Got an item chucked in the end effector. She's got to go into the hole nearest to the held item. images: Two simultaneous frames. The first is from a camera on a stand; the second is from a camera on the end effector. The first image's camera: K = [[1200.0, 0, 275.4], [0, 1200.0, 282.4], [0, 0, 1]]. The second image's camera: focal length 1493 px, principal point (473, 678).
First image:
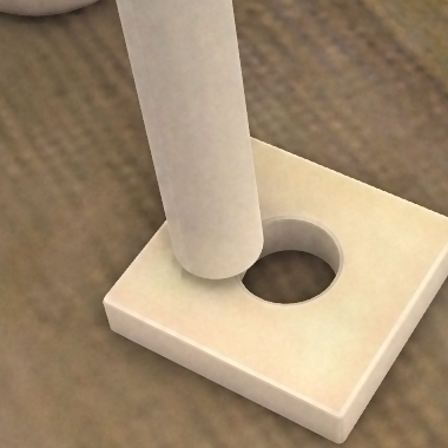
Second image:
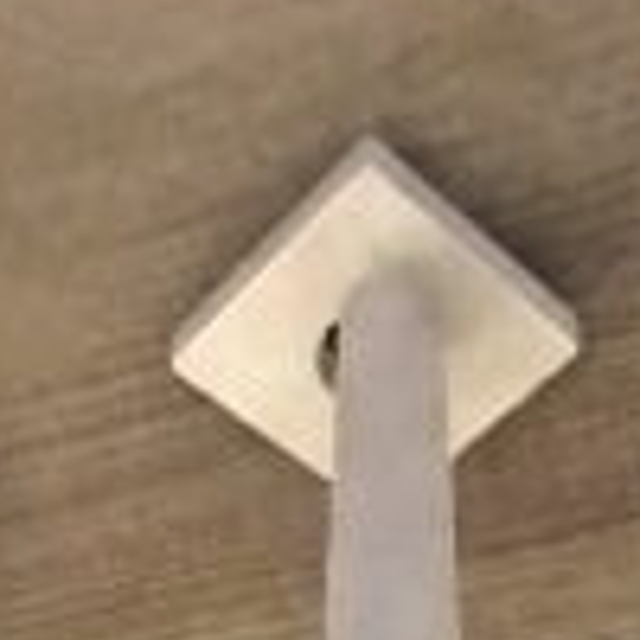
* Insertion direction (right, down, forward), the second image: [-0.01, -0.73, 0.69]
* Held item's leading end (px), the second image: (391, 316)
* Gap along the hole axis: 0.4 cm
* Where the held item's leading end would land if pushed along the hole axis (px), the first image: (220, 259)
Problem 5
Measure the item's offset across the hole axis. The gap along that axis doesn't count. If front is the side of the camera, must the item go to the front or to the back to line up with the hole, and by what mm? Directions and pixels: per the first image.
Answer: To the front, 1 mm.
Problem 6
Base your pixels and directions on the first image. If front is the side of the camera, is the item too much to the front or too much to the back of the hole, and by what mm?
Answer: Too much to the back, 1 mm.
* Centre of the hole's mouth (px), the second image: (375, 361)
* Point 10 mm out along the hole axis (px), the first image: (284, 222)
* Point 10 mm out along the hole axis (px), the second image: (373, 401)
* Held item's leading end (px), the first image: (218, 243)
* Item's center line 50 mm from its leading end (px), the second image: (389, 549)
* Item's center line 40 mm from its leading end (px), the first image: (190, 62)
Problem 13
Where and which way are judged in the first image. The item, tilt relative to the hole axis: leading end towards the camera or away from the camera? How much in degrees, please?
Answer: Towards, 1°
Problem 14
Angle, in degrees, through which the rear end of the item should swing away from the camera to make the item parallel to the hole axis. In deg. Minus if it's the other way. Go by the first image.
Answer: -1
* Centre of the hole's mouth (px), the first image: (287, 259)
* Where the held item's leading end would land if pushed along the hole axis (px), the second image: (392, 299)
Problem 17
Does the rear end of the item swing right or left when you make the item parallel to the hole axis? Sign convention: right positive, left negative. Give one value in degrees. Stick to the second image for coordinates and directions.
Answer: -1
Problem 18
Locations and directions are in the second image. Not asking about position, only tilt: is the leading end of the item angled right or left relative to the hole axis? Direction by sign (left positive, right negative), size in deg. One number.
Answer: 1
